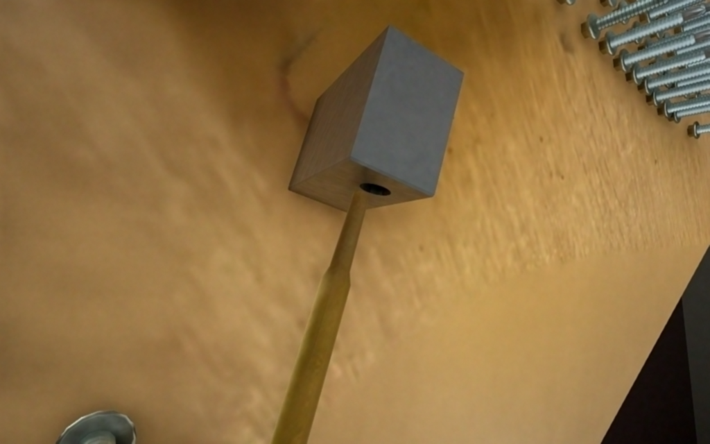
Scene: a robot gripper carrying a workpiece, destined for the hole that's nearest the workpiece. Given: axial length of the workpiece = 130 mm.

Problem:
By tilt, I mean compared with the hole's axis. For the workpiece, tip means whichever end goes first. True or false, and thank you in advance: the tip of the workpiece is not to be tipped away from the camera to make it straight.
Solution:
True
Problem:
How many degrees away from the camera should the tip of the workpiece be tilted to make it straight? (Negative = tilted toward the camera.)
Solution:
-5°
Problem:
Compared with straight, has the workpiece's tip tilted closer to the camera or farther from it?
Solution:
Farther from the camera.
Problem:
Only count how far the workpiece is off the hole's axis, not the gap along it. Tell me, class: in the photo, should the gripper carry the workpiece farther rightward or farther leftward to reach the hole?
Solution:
It should carry it farther rightward.
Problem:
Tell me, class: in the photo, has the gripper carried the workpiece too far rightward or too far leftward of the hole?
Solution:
It has carried it too far leftward.
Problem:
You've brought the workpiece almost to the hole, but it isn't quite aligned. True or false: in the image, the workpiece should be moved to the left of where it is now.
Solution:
False
